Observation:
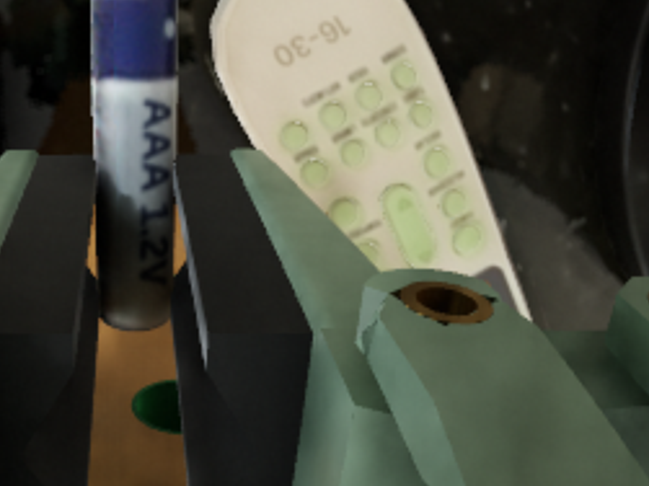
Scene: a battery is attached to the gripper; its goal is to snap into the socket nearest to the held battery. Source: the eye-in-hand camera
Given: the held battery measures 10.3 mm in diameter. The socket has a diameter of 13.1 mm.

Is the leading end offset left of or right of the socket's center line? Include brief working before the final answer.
Leading end at (135, 317), socket at (182, 405)
Gap along the axis ≈ 12.6 mm
Pushed straight in, it lands at (134, 396)
Its miss has a component of 48.3 px left
Scale that way ≈ 6.99 px/mm
Offset = 48.3 / 6.99 = 6.9 mm
So: Left
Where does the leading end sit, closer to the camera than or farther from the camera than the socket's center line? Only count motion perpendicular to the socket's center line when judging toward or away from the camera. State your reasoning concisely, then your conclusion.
Leading end at (135, 317), socket at (182, 405)
Gap along the axis ≈ 12.6 mm
Pushed straight in, it lands at (134, 396)
Its miss has a component of 7.7 px farther from the camera
Scale that way ≈ 3.76 px/mm
Offset = 7.7 / 3.76 = 2.0 mm
So: Farther
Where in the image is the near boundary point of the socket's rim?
(183, 431)
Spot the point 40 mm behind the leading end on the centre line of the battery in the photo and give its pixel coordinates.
(134, 18)
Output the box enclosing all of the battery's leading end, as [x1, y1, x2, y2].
[97, 301, 172, 335]
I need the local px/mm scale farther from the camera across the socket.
3.8
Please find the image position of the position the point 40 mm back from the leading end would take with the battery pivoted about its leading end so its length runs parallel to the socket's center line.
(136, 18)
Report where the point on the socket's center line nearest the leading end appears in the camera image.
(186, 326)
